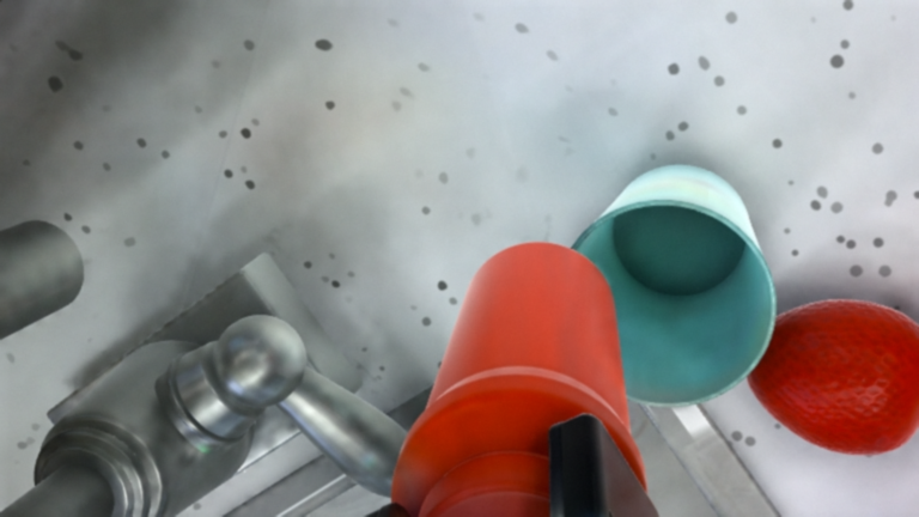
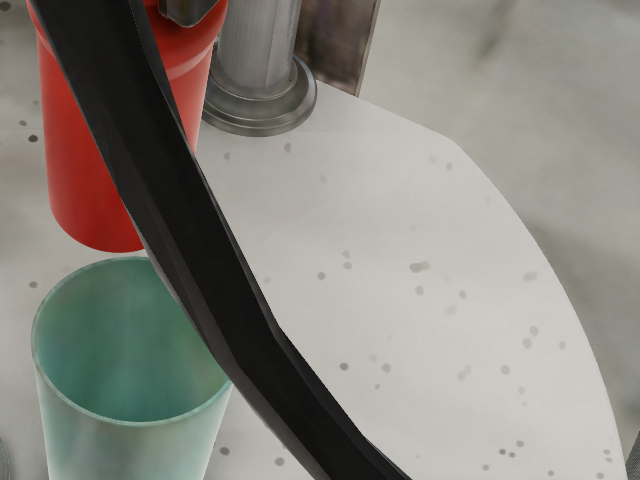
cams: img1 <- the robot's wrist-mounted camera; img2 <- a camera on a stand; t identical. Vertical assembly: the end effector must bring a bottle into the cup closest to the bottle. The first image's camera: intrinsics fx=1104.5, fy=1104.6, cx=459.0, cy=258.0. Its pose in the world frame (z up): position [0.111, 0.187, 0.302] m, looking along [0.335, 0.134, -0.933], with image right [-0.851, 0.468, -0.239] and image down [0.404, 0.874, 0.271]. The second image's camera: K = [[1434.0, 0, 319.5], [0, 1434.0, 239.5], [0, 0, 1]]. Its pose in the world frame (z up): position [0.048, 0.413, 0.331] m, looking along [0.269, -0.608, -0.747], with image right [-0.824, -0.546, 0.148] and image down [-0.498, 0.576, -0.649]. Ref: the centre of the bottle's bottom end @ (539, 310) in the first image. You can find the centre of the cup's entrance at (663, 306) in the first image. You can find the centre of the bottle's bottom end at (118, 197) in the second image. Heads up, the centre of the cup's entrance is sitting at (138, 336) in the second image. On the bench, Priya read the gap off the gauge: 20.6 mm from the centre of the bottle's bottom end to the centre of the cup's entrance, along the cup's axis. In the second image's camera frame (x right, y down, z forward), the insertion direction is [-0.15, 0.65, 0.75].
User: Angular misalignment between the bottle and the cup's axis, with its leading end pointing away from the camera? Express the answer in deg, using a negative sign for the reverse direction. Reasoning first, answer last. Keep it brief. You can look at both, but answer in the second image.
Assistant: Leading end at (118, 197)
10 mm back along its center line: (119, 172)
If it were straight, that would be at (119, 167)
The difference has a component of 4.9 px toward the camera
At about 3.29 px/mm, that's 4.9 / 3.29 = 1.5 mm
Its rear end leans asin(1.5 / 10) = 9° that way, so its leading end points away from the camera
So: +9
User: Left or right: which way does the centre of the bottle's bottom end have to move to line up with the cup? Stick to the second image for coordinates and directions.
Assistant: right
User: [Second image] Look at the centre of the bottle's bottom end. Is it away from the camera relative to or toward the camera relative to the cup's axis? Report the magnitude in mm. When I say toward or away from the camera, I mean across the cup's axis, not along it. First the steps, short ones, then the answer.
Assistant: The second image: leading end at (118, 197), cup at (138, 336)
The first image: leading end at (539, 310), cup at (663, 306)
Let g be the gap along the axis, d the offset away from the second image's camera, and s the offset to the right in the second image
s ≈ -7.0 mm
In the second image it looks 31.0 mm out along the axis: 0.6 g + 0.8 d + 0.01 s = 31.0
In the first image it looks -24.5 mm across the axis (right is positive): -0.95 d + 0.3 s = -24.5
Solving: g = 20.3 mm, d = 23.6 mm
So: away, 23.6 mm
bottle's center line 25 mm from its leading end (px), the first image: (533, 362)
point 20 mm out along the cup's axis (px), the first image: (656, 337)
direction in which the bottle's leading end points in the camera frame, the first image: [0.11, -0.34, 0.93]
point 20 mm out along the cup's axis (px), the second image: (143, 281)
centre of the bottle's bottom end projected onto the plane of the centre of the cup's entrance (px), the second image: (114, 255)
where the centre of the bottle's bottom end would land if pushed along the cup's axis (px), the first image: (555, 281)
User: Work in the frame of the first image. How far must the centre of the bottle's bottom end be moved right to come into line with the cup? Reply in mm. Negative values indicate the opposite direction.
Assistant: +24.3
